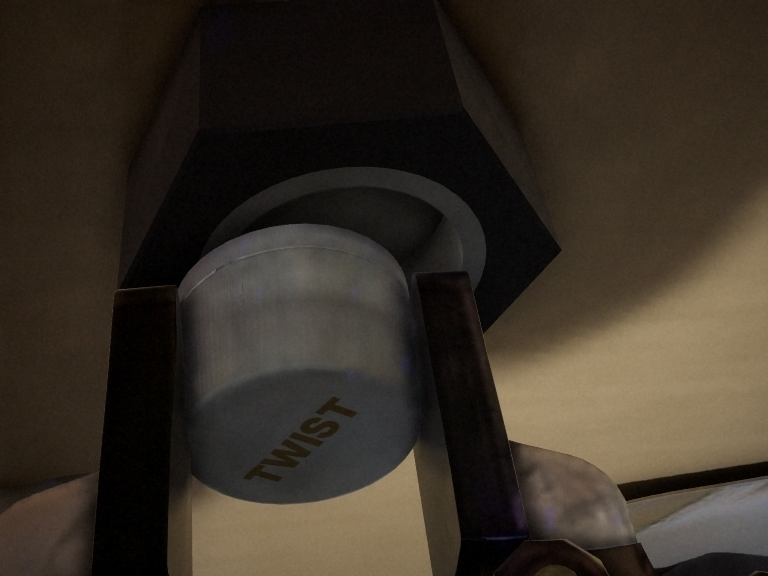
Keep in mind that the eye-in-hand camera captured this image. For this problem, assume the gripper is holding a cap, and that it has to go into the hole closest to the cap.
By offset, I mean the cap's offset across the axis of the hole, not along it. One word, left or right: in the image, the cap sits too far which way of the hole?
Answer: left
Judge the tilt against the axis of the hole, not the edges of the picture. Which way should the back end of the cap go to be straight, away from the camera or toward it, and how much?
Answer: Away from the camera, 2 degrees.
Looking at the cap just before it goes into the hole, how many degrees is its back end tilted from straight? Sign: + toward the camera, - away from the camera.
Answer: +2°
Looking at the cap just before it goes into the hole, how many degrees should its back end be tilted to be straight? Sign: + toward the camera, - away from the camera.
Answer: -2°
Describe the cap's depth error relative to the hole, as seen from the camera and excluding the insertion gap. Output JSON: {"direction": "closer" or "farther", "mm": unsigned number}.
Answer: {"direction": "farther", "mm": 1.8}
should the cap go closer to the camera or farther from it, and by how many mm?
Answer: closer to the camera, 1.8 mm
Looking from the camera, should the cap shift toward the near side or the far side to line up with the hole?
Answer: Near side
